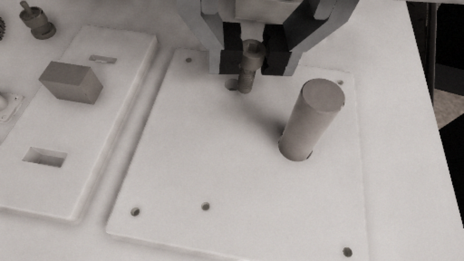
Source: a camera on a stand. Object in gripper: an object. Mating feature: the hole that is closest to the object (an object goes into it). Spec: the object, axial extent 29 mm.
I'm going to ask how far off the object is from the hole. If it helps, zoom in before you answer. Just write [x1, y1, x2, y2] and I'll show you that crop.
[200, 20, 300, 120]
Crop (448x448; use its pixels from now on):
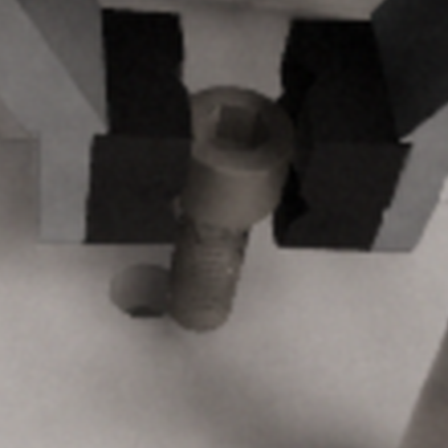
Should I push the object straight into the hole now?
Not yet. Swing the object's upper end 4.1° left, pivoting on its leading end. Shift the object 6.8 mm left and 4.6 mm to the far side. Then guide it straight in.
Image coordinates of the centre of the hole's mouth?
(144, 289)
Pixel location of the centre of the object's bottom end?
(197, 307)
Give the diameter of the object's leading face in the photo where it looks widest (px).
67 px
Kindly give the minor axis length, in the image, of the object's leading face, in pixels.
52 px
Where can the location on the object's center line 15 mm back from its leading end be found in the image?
(215, 221)
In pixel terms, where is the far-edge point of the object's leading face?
(198, 281)
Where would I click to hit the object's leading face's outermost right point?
(230, 311)
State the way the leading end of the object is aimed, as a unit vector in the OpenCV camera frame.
[-0.09, 0.50, 0.86]
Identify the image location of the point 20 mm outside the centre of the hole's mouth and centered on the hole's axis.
(148, 174)
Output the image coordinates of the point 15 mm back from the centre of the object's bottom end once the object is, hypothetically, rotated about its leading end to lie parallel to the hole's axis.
(205, 222)
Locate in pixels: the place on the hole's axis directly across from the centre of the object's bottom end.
(144, 274)
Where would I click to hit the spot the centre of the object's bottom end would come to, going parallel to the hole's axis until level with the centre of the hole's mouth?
(195, 322)
